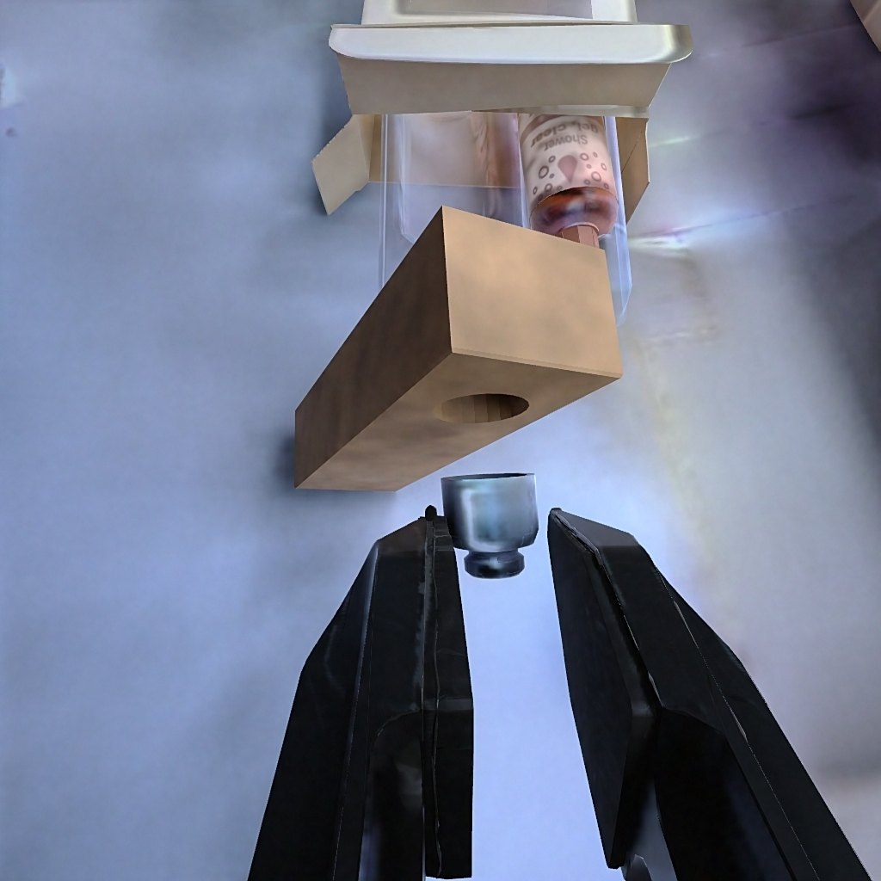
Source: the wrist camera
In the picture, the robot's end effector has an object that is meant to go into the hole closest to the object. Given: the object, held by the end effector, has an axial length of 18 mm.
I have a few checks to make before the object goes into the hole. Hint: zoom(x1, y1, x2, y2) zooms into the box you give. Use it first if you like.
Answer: zoom(310, 320, 610, 620)
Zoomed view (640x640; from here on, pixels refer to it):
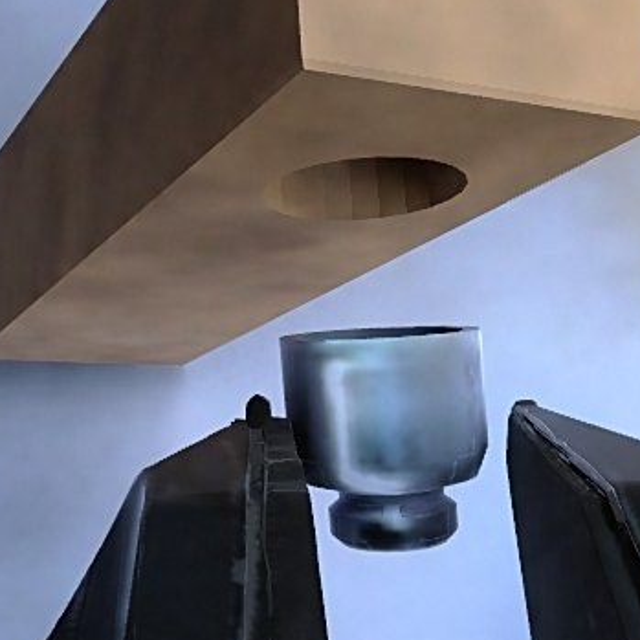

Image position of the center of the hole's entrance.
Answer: (364, 190)

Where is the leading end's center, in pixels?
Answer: (379, 330)

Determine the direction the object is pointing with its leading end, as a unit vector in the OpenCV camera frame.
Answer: [-0.07, -1.00, 0.01]

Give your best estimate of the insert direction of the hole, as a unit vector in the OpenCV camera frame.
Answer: [-0.06, -0.96, 0.27]

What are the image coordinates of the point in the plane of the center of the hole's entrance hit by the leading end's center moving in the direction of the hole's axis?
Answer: (368, 198)

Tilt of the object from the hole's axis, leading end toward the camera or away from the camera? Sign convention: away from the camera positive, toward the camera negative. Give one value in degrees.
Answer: -15

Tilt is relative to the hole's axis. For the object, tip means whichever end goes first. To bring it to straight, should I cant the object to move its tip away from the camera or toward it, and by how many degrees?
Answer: Tip away from the camera, 15°

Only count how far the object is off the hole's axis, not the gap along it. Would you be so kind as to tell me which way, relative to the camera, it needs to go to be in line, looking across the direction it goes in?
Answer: Toward the camera

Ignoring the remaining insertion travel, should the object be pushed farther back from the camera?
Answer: No.

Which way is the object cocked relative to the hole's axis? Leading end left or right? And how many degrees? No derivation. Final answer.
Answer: 0 degrees
